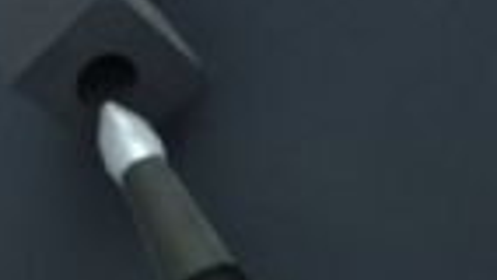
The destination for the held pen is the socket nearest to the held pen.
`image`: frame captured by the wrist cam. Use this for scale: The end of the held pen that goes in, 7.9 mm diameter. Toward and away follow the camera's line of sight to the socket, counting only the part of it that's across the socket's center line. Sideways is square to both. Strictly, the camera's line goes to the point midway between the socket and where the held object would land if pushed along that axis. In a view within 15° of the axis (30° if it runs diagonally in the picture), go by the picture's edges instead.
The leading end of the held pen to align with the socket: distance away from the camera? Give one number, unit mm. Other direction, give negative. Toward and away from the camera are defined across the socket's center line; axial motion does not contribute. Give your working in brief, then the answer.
Leading end at (107, 107), socket at (106, 81)
Gap along the axis ≈ 2.0 mm
Pushed straight in, it lands at (103, 99)
Its miss has a component of 13.7 px farther from the camera
Scale that way ≈ 5.64 px/mm
Offset = 13.7 / 5.64 = 2.4 mm
=> -2.4
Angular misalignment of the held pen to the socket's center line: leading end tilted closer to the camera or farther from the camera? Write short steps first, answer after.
If it were straight, the held pen would be seen about 38° from end-on
It's seen about 49° from end-on
Its back end leans 49 - 38 = 11° farther from the camera, so its leading end points closer to the camera
=> closer
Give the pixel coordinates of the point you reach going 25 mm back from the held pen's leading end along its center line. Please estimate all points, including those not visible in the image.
(181, 244)
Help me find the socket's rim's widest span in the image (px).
66 px
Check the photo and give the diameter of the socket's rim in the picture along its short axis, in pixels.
52 px
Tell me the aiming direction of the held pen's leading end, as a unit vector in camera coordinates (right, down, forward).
[-0.38, -0.64, 0.67]
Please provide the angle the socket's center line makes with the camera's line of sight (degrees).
37 deg
